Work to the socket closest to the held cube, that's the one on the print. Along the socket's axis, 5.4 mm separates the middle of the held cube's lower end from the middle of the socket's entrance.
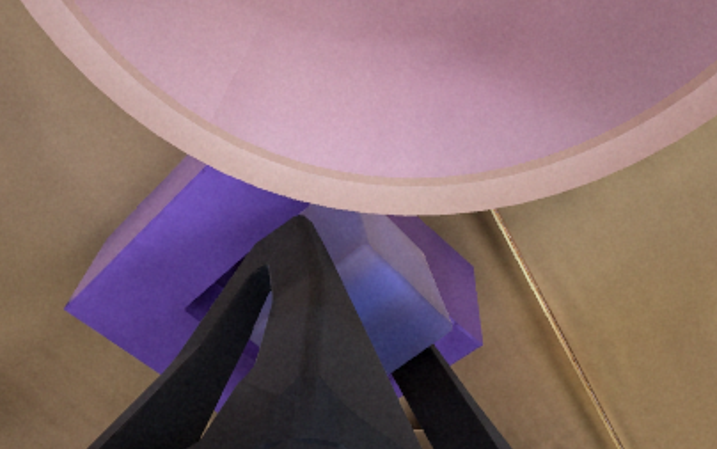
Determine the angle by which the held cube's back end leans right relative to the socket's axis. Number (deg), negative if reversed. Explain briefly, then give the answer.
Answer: Leading end at (335, 254)
10 mm back along its center line: (341, 280)
If it were straight, that would be at (331, 282)
The difference has a component of 9.2 px right
At about 4.71 px/mm, that's 9.2 / 4.71 = 2.0 mm
Its back end leans asin(2.0 / 10) = 12° that way, so its leading end points left
Answer: +12
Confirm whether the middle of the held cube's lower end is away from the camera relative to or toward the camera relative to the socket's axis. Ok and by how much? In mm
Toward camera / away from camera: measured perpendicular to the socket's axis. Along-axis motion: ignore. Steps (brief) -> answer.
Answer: Leading end at (335, 254), socket at (266, 311)
Gap along the axis ≈ 5.4 mm
Pushed straight in, it lands at (337, 240)
Its miss has a component of 82.7 px toward the camera
Scale that way ≈ 3.26 px/mm
Offset = 82.7 / 3.26 = 25.4 mm
Answer: Toward, 25.4 mm
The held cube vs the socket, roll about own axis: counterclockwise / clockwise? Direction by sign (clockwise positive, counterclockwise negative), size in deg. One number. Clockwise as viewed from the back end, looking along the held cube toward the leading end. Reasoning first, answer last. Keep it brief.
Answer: Across its leading end, its midline runs from (286, 292) to (387, 214)
Matched to the socket, that would run from (291, 296) to (382, 210)
So it's rolled about 6° clockwise
Answer: +6
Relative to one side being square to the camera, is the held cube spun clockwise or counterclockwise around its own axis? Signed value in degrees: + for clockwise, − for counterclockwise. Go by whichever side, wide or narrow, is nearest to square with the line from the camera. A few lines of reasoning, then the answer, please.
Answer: Across its leading end, its midline runs from (286, 292) to (387, 214)
Square to the camera, that would run from (270, 268) to (400, 240)
So it's rolled about 30° counterclockwise
Answer: -30
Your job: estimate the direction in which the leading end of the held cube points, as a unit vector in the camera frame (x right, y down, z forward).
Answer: [-0.11, -0.52, 0.85]
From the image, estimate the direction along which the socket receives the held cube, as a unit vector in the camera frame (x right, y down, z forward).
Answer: [0.09, -0.55, 0.83]
